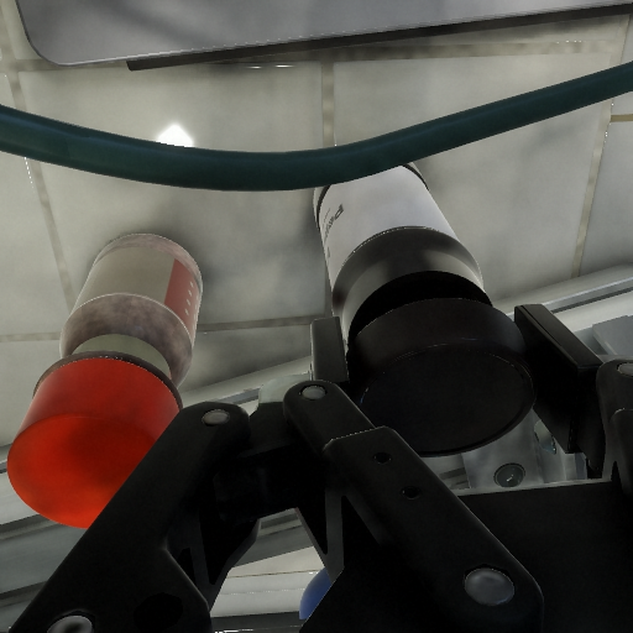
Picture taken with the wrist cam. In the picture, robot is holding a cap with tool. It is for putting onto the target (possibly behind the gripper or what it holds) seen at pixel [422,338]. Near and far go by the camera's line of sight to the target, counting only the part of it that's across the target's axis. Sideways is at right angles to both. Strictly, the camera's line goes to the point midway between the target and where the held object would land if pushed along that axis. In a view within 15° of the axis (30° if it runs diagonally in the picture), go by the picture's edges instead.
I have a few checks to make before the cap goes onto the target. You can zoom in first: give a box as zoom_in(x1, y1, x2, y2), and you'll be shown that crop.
zoom_in(270, 180, 570, 480)
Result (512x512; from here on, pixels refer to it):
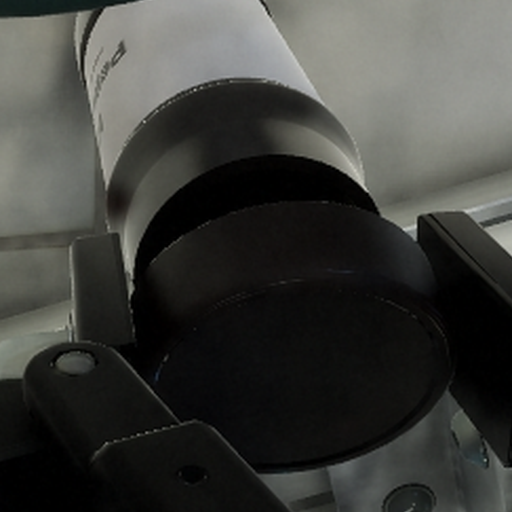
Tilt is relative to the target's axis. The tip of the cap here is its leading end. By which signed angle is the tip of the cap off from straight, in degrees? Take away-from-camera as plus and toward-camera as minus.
-12°
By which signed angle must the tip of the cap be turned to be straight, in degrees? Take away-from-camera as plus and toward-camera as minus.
+12°
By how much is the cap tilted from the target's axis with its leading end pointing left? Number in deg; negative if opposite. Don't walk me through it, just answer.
-7
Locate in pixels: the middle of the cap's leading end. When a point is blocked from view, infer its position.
[278, 311]
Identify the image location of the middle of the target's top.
[260, 269]
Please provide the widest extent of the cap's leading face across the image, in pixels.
310 px
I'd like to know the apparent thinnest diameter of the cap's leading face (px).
199 px
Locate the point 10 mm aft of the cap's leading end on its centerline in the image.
[289, 364]
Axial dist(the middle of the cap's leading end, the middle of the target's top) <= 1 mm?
No
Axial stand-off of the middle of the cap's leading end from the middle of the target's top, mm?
11.2 mm
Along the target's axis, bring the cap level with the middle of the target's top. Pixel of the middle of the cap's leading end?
[261, 269]
